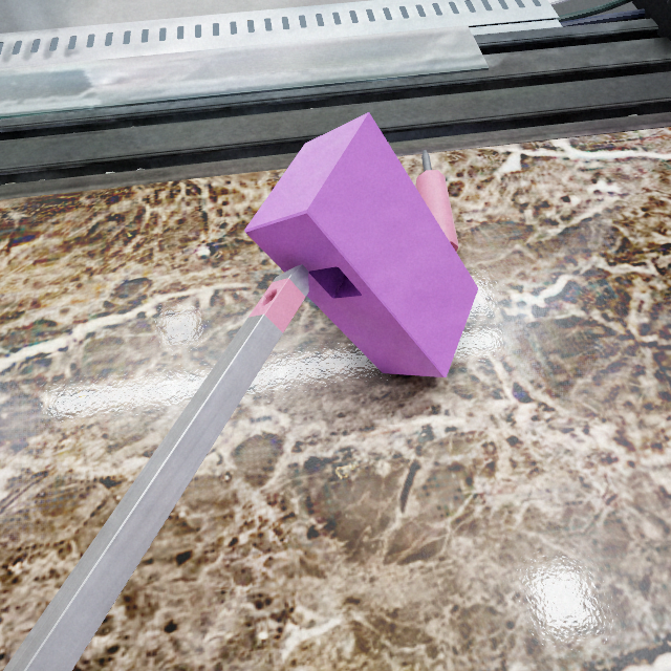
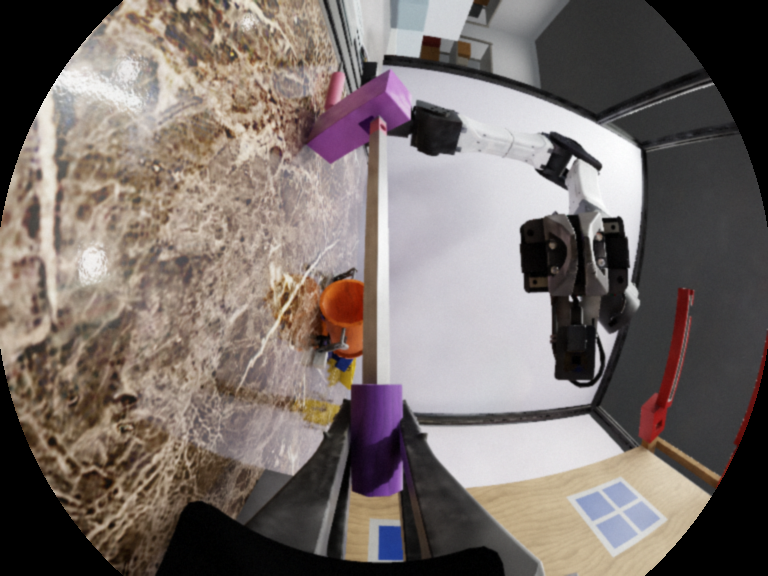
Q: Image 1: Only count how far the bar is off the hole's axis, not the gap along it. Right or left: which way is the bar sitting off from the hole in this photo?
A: left
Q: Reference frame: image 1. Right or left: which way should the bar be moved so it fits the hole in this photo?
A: right
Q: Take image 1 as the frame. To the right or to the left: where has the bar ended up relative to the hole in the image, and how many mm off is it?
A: To the left, 9.4 mm
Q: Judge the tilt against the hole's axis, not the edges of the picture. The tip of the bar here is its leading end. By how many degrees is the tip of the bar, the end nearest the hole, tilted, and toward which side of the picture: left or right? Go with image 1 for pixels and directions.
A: 2° to the right
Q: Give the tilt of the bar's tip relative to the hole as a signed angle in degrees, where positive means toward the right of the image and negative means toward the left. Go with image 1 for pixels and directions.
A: +2°
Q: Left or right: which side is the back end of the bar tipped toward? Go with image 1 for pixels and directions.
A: Left
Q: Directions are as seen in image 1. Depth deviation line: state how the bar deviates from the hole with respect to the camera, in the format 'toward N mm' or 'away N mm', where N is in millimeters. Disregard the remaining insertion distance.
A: toward 2.1 mm
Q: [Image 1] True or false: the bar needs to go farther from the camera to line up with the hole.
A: True
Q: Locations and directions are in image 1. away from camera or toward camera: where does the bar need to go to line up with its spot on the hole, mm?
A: away from camera, 2.1 mm
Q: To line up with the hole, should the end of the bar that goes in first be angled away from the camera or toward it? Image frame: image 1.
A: toward
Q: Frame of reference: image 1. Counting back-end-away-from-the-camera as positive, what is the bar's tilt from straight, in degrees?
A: -5 degrees
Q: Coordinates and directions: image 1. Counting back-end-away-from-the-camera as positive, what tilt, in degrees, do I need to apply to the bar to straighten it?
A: 5 degrees
